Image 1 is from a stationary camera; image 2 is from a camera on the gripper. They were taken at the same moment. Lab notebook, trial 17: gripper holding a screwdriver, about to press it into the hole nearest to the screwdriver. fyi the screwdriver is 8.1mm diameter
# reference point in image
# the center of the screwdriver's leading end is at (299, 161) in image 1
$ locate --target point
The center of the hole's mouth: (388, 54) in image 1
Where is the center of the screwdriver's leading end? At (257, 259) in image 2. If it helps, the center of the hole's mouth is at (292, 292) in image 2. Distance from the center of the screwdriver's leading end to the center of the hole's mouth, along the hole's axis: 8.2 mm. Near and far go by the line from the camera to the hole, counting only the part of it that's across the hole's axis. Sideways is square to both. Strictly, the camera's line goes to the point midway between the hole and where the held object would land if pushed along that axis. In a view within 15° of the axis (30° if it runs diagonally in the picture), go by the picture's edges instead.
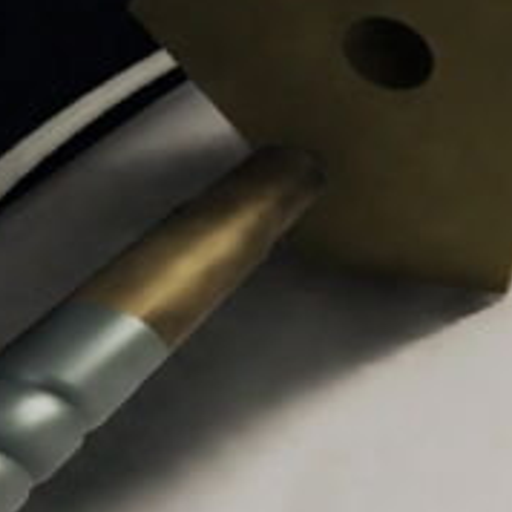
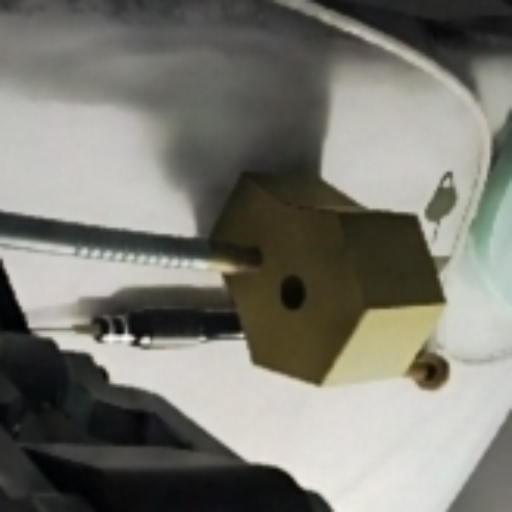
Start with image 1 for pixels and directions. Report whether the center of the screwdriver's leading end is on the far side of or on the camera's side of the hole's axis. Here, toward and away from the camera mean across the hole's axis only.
far side
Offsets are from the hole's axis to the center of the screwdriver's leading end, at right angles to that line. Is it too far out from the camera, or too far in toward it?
Too far out from the camera, 9 mm.
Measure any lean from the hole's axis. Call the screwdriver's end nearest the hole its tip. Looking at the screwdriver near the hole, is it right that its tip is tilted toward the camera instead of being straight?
Yes
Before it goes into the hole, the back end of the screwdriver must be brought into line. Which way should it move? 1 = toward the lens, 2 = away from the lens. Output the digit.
1
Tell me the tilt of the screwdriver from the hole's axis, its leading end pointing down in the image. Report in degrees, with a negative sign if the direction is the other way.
0
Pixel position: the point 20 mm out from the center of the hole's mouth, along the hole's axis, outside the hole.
(228, 191)
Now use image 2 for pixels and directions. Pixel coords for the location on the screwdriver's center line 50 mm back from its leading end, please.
(88, 241)
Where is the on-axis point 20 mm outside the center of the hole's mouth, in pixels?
(232, 294)
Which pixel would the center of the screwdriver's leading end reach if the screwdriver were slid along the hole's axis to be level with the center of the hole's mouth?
(281, 259)
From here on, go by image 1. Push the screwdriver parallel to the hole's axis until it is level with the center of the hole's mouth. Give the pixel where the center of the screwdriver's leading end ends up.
(355, 111)
